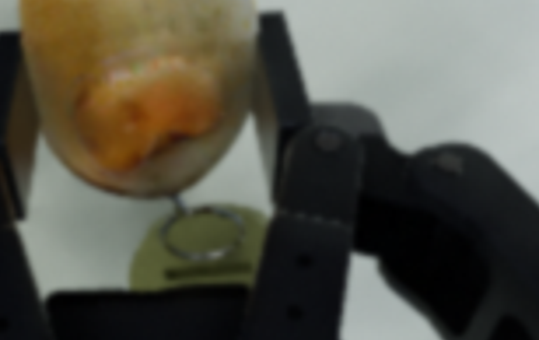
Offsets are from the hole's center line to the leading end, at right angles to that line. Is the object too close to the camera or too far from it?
Too far
